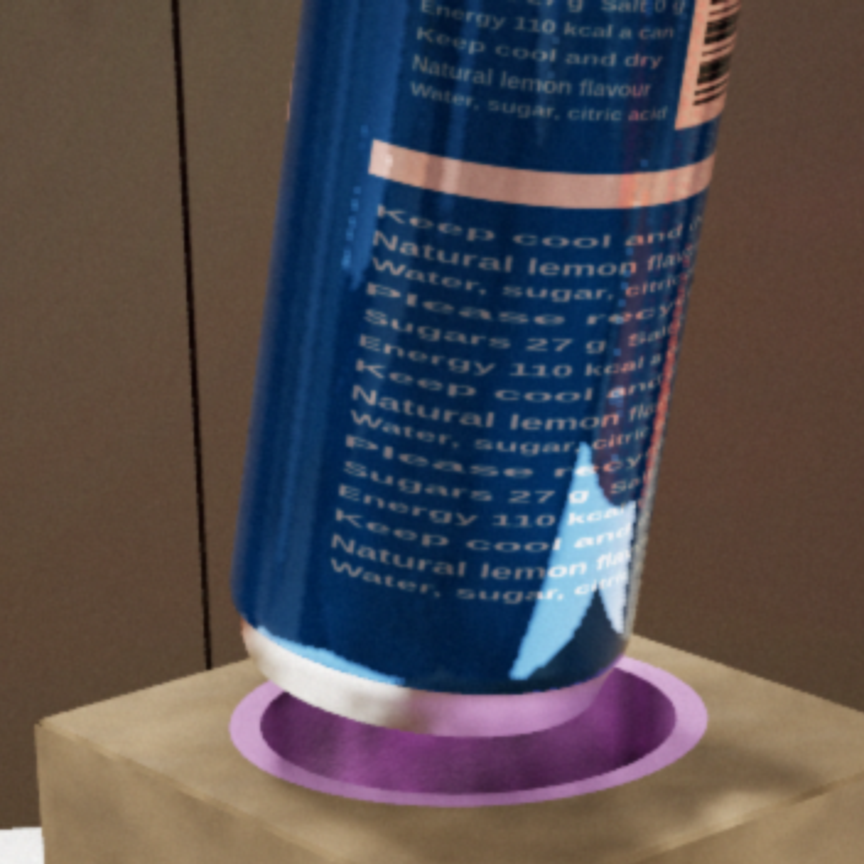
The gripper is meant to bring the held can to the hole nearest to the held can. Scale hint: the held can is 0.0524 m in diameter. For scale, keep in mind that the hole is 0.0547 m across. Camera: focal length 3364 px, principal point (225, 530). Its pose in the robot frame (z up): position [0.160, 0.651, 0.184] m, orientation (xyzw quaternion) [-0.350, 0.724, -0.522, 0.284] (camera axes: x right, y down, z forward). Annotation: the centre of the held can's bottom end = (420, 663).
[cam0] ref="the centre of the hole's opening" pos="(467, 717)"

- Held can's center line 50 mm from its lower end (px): (475, 298)
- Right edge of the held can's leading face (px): (599, 685)
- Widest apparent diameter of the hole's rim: 416 px
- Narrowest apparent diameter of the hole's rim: 145 px
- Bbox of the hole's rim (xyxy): [261, 648, 676, 794]
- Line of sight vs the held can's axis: 67°
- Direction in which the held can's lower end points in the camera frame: [-0.12, 0.92, 0.36]
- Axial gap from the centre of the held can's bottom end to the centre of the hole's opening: 9 mm
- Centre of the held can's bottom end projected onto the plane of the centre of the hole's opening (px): (422, 727)

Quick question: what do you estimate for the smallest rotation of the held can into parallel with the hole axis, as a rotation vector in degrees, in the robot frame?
[-5, 9, 0]

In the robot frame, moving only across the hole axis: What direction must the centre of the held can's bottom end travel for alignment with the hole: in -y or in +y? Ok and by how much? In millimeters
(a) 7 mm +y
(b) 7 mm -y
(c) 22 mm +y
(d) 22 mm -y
b

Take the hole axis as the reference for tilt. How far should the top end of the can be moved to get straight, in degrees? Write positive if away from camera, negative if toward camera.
+4°

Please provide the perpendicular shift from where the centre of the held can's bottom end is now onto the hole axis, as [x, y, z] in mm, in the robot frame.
[-1.0, -6.7, 0.0]

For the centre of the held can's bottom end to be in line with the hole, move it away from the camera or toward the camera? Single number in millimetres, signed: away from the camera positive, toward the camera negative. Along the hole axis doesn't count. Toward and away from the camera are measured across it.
3

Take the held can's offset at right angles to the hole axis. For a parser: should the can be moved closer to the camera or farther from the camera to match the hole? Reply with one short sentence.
It should be moved farther from the camera.

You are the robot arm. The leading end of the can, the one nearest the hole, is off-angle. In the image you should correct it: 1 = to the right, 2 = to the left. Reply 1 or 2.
1

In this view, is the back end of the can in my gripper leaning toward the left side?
No

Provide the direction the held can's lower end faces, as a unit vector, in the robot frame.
[0.16, 0.08, -0.98]
